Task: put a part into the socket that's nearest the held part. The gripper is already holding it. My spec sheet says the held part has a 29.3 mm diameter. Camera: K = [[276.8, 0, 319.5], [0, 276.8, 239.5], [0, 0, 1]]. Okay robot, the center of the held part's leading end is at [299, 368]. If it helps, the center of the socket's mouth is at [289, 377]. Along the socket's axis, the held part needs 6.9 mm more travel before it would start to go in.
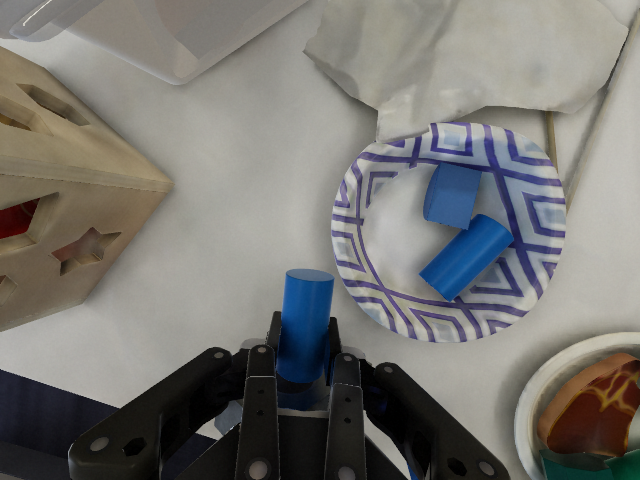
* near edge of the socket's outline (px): [287, 393]
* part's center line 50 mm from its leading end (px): [308, 290]
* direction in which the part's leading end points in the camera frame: [-0.11, 0.99, 0.12]
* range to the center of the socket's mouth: 19.4 cm
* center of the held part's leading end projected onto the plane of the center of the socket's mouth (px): [298, 378]
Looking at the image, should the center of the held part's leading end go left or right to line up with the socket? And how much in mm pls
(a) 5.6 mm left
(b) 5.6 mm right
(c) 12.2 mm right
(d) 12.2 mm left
a
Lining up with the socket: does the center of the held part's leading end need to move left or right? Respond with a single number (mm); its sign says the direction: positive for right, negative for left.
-5.6
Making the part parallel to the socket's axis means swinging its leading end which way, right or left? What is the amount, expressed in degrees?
left, 1°
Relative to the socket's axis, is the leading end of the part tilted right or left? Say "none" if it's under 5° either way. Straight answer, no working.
none
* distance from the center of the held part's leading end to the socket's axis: 5.6 mm
